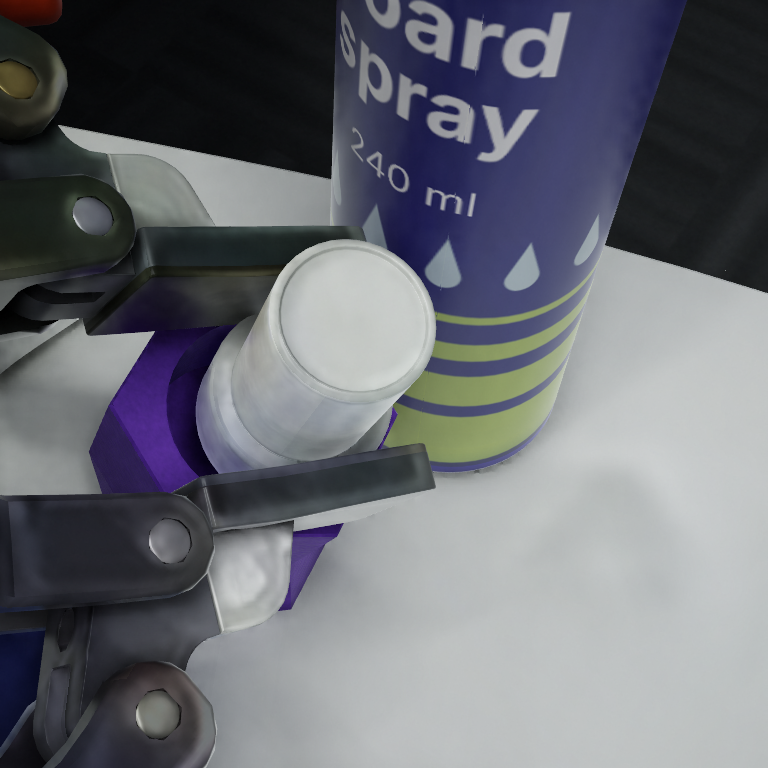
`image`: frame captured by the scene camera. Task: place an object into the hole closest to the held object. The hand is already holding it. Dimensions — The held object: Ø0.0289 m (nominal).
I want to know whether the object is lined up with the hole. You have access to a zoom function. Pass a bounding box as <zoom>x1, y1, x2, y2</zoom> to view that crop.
<zoom>130, 290, 480, 640</zoom>
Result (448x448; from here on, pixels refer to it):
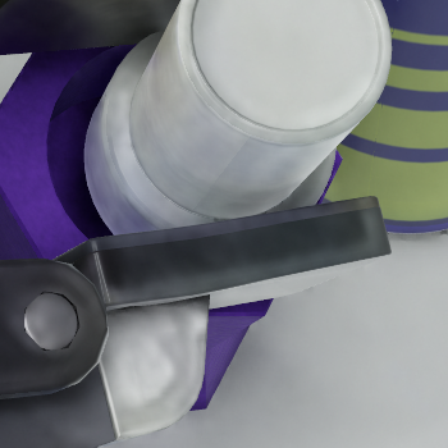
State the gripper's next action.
Swing the object's back end 4° right, pivoting on its leading end. Shift the object 3.5 mm left and 1.5 mm up in the image. Then push it straight in.
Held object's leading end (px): (199, 161)
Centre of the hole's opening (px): (166, 152)
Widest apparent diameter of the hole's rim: 241 px
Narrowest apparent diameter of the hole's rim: 224 px
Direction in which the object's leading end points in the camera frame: [-0.26, 0.28, 0.92]
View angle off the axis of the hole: 21°
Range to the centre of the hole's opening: 18.9 cm
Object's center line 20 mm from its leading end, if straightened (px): (244, 112)
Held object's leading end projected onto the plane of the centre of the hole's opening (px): (193, 166)
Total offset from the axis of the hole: 3.9 mm
